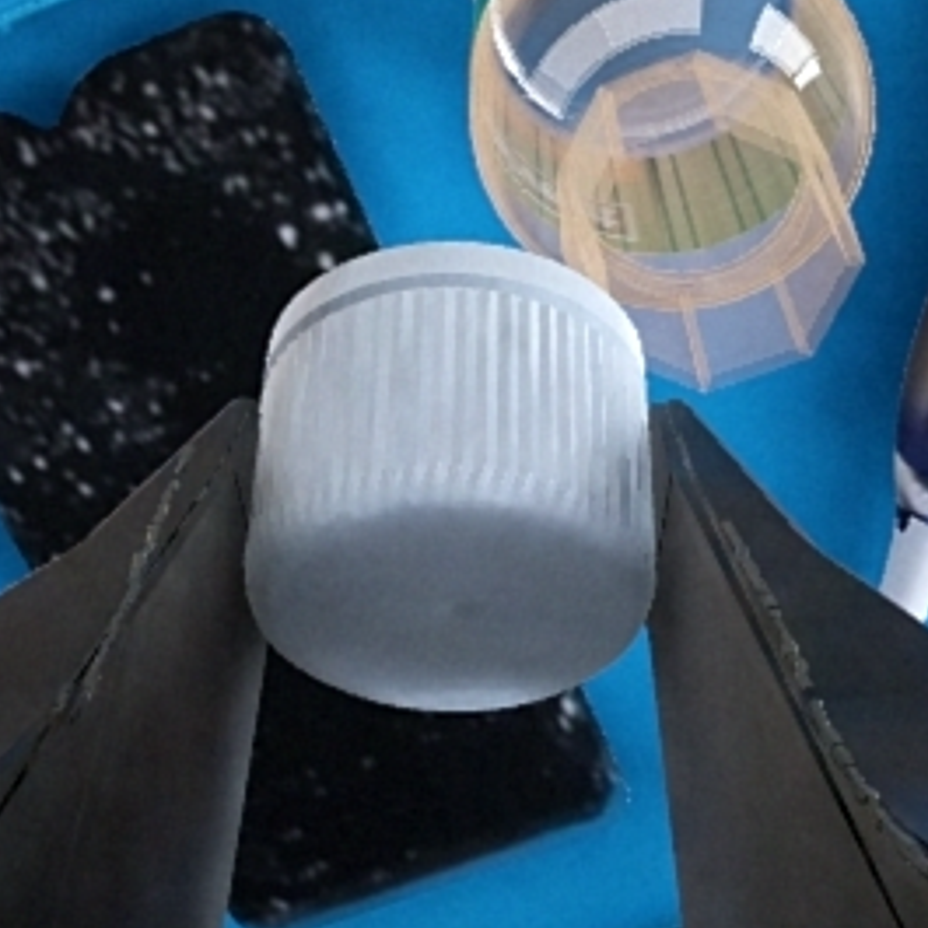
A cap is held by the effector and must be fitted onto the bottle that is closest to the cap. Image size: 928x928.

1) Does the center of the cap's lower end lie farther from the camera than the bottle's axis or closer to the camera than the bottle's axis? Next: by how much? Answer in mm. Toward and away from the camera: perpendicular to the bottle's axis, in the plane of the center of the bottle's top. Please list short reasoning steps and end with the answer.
Leading end at (455, 371), bottle at (713, 257)
Gap along the axis ≈ 9.8 mm
Pushed straight on, it lands at (457, 322)
Its miss has a component of 37.0 px farther from the camera
Scale that way ≈ 10.27 px/mm
Offset = 37.0 / 10.27 = 3.6 mm
Answer: Farther, 3.6 mm
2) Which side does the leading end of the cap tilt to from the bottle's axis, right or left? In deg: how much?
Right, 3°
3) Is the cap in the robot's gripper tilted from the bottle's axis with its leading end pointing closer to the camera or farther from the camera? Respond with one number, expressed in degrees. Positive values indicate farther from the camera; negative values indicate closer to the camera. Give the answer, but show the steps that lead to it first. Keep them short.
If it were straight, the cap would be seen about 26° from end-on
It's seen about 50° from end-on
Its tail end leans 50 - 26 = 24° farther from the camera, so its leading end points closer to the camera
Answer: -24
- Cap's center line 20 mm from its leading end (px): (449, 573)
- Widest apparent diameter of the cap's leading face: 374 px
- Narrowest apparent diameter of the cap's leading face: 241 px
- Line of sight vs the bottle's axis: 24°
